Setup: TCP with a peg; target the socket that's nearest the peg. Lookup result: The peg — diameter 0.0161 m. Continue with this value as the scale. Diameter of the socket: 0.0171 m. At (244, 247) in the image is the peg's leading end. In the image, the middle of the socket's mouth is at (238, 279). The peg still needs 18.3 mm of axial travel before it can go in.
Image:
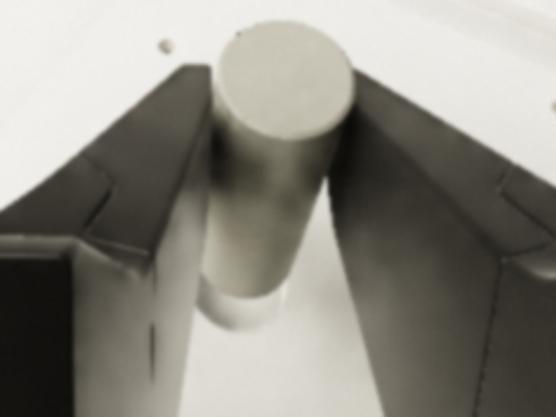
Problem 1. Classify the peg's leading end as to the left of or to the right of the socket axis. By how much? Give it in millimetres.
0.1 mm left

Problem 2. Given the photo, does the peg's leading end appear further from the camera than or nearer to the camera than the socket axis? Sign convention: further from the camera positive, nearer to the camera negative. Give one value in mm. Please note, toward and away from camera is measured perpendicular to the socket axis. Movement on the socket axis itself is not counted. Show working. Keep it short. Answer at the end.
Leading end at (244, 247), socket at (238, 279)
Gap along the axis ≈ 18.3 mm
Pushed straight in, it lands at (235, 291)
Its miss has a component of 12.2 px nearer to the camera
Scale that way ≈ 5.75 px/mm
Offset = 12.2 / 5.75 = 2.1 mm
=> -2.1

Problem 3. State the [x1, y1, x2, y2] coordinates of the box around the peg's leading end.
[194, 199, 294, 300]

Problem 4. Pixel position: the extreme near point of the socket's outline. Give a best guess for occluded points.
(227, 329)

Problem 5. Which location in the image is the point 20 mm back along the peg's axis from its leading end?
(258, 190)

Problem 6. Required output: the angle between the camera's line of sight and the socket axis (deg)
21

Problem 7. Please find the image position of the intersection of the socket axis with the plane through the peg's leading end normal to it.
(248, 235)
